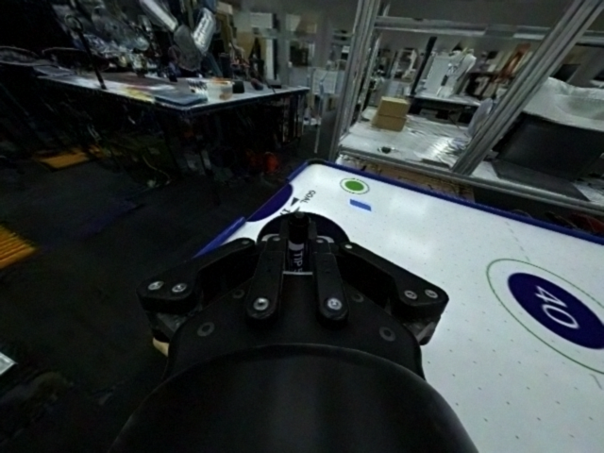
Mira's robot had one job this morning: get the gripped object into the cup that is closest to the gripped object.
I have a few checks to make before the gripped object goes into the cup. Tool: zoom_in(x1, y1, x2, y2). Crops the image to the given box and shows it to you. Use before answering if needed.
zoom_in(180, 140, 360, 320)
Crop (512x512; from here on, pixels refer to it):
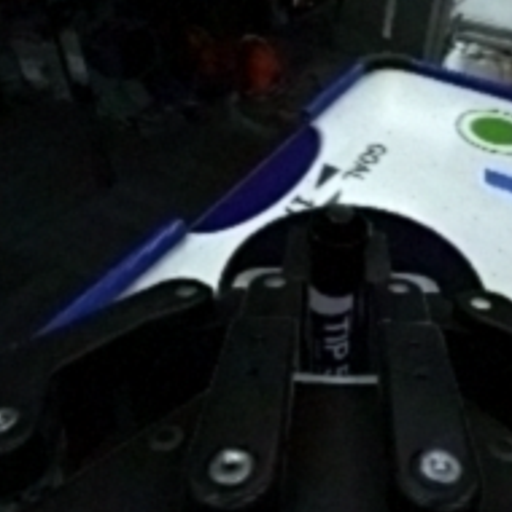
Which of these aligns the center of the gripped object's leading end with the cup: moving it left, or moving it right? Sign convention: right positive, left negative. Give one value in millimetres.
6.7
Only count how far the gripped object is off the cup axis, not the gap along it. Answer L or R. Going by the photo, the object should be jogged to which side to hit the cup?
R
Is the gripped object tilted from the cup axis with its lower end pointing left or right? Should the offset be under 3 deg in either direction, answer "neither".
neither
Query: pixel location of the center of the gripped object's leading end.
(335, 279)
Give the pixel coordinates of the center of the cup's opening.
(355, 290)
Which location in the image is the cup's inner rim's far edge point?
(363, 207)
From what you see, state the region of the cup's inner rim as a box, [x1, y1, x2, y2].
[221, 207, 484, 410]
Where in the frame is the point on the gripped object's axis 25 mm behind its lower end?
(339, 220)
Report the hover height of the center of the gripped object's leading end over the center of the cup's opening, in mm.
4.7 mm
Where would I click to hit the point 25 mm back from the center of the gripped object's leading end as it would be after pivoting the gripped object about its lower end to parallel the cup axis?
(340, 221)
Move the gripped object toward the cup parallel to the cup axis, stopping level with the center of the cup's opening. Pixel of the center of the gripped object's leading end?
(334, 289)
